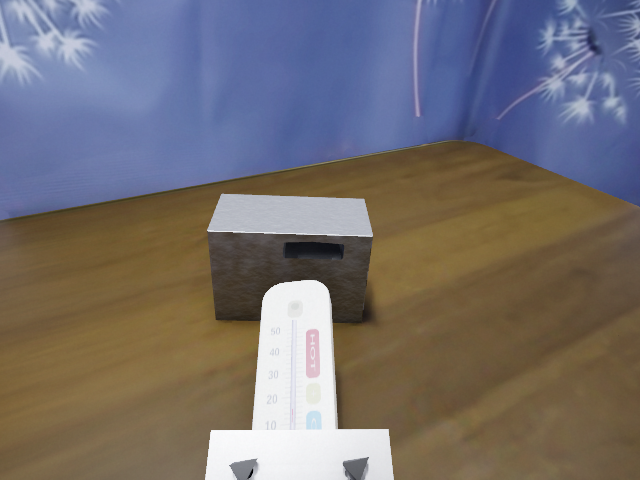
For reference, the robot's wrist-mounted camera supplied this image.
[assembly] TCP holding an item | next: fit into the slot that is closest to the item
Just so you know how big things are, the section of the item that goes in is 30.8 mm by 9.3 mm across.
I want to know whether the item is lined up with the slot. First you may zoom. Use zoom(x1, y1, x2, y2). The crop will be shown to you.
zoom(190, 170, 500, 480)
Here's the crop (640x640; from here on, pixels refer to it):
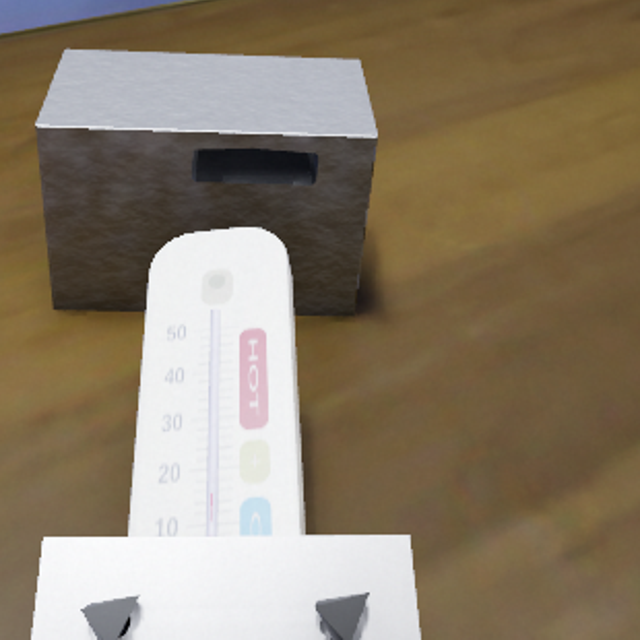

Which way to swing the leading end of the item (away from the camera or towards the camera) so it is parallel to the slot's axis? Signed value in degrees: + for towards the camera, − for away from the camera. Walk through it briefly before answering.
If it were straight, the item would be seen about 37° from end-on
It's seen about 52° from end-on
Its back end leans 52 - 37 = 15° away from the camera, so its leading end points towards the camera
So: -15

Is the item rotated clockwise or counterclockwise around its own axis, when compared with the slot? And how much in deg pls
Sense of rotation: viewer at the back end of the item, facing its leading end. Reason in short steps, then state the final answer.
Across its leading end, its midline runs from (175, 244) to (266, 234)
Matched to the slot, that would run from (174, 239) to (267, 240)
So it's rolled about 11° counterclockwise
So: 11° counterclockwise

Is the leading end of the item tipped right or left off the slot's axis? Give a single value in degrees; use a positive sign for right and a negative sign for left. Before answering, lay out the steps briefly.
Leading end at (221, 239)
50 mm back along its center line: (218, 446)
If it were straight, that would be at (214, 407)
The difference has a component of 3.4 px right
At about 5.38 px/mm, that's 3.4 / 5.38 = 0.6 mm
Its back end leans asin(0.6 / 50) = 1° that way, so its leading end points left
So: -1
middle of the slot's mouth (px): (254, 166)
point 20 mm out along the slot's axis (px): (255, 212)
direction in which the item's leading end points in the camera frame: [-0.03, -0.71, 0.70]
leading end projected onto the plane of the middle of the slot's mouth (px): (223, 171)
